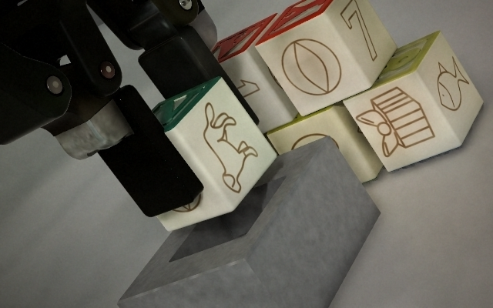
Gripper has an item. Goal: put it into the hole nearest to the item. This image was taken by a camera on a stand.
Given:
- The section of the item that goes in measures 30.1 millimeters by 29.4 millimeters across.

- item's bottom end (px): (223, 194)
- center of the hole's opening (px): (227, 218)
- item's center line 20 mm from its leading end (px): (186, 142)
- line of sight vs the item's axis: 74°
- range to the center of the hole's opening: 34.8 cm
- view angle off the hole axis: 73°
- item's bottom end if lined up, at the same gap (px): (218, 204)
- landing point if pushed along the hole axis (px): (233, 208)
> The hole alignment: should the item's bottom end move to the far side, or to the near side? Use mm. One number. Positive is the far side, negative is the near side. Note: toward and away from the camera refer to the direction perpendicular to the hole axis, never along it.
-6
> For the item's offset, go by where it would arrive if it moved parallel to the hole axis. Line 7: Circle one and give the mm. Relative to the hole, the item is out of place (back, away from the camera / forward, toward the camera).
Back, away from the camera, 6 mm
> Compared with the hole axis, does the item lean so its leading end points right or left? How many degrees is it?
0°
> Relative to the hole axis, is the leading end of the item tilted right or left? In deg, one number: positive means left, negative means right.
0
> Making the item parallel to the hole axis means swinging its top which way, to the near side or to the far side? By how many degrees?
0°
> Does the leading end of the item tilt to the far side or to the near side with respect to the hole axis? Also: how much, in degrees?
0°
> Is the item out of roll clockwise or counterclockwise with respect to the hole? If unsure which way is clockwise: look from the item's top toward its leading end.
clockwise
